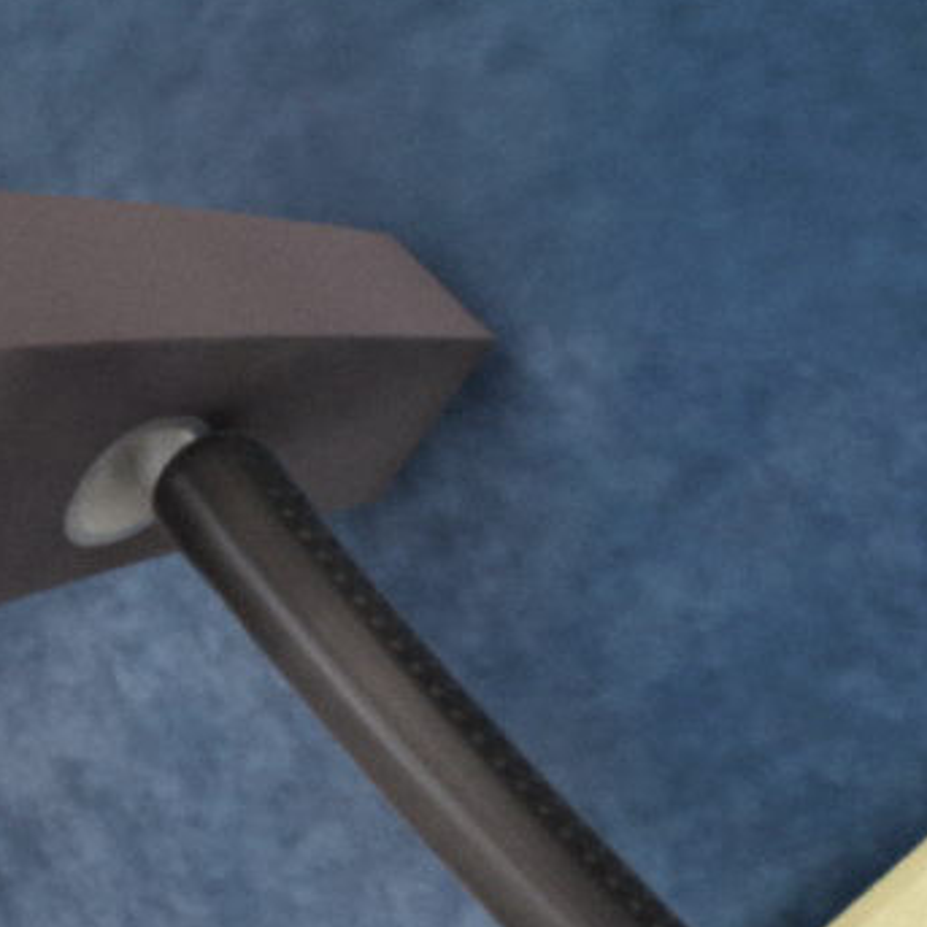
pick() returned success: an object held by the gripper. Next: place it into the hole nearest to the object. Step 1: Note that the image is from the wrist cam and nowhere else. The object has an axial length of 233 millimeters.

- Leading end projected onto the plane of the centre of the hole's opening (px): (185, 449)
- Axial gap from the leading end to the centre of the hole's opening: 5.4 mm
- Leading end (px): (204, 470)
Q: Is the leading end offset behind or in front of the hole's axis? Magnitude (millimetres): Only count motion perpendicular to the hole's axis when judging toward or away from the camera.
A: Behind, 3.5 mm
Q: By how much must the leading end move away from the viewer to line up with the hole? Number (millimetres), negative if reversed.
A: -3.5
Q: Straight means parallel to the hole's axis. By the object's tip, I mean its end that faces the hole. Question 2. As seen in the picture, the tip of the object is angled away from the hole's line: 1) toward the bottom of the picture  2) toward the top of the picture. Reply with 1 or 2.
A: 2
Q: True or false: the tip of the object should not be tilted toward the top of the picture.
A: True
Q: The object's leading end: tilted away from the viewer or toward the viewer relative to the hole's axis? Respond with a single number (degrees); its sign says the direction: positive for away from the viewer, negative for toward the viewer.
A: +4.7
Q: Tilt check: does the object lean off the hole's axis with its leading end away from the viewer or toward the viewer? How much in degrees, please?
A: Away, 4.7°
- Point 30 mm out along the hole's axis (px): (253, 609)
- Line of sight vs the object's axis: 58.4°
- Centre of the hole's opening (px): (139, 481)
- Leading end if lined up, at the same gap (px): (158, 503)
